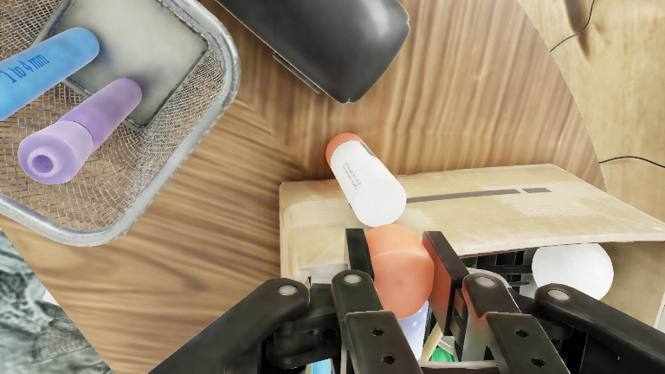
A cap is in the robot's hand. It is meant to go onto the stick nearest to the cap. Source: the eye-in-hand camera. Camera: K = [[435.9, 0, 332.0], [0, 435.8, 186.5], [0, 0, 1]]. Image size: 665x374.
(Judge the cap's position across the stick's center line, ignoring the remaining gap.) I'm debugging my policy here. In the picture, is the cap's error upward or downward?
Downward
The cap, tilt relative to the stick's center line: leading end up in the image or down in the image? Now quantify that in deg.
Down, 9°
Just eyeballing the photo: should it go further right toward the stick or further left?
It should go further right.
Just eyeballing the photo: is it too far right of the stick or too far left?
It's too far left.
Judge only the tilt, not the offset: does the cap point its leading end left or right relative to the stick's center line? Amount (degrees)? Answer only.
Right, 10°
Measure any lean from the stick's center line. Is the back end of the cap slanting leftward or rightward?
It slants leftward.
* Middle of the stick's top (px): (380, 203)
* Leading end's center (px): (389, 256)
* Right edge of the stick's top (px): (406, 201)
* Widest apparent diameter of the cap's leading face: 70 px
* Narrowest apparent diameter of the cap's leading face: 64 px
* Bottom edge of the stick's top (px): (379, 227)
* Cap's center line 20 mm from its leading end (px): (396, 278)
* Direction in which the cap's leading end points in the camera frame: [-0.01, -0.23, 0.97]
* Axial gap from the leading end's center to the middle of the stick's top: 39.3 mm
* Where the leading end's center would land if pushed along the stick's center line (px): (364, 214)
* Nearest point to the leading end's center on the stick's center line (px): (408, 243)
